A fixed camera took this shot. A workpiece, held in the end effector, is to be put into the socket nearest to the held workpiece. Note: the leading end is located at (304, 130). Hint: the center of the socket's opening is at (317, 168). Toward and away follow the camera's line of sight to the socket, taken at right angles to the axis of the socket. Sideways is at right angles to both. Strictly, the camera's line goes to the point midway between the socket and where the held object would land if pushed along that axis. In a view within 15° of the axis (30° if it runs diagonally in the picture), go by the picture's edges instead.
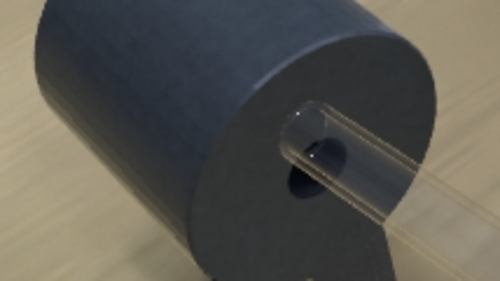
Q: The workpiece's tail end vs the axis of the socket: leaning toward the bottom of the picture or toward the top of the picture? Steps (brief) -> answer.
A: Leading end at (304, 130)
30 mm back along its center line: (452, 229)
If it were straight, that would be at (442, 251)
The difference has a component of 22.3 px toward the top of the picture
At about 7.81 px/mm, that's 22.3 / 7.81 = 2.9 mm
Its tail end leans asin(2.9 / 30) = 6° that way, so its leading end points toward the bottom of the picture
Answer: up
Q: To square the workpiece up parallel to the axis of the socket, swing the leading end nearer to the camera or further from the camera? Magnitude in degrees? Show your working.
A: Leading end at (304, 130)
30 mm back along its center line: (452, 229)
If it were straight, that would be at (442, 251)
The difference has a component of 6.9 px nearer to the camera
At about 4.14 px/mm, that's 6.9 / 4.14 = 1.7 mm
Its tail end leans asin(1.7 / 30) = 3° that way, so its leading end points further from the camera
Answer: nearer, 3°
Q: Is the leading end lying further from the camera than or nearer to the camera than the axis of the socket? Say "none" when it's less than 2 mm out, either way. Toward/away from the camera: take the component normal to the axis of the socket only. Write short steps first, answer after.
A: Leading end at (304, 130), socket at (317, 168)
Gap along the axis ≈ 2.4 mm
Pushed straight in, it lands at (294, 121)
Its miss has a component of 48.1 px nearer to the camera
Scale that way ≈ 4.19 px/mm
Offset = 48.1 / 4.19 = 11.5 mm
Answer: nearer
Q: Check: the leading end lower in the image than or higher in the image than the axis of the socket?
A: higher
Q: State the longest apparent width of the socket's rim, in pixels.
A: 73 px
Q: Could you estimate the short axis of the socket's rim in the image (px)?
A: 43 px
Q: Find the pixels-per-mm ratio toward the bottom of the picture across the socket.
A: 6.7
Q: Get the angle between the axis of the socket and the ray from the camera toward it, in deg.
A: 53°
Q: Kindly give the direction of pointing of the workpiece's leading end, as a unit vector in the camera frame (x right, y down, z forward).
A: [-0.55, -0.43, 0.72]
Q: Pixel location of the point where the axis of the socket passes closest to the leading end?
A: (327, 177)
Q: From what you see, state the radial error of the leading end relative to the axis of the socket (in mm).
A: 11.8 mm
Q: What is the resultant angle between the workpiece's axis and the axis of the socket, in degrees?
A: 6°
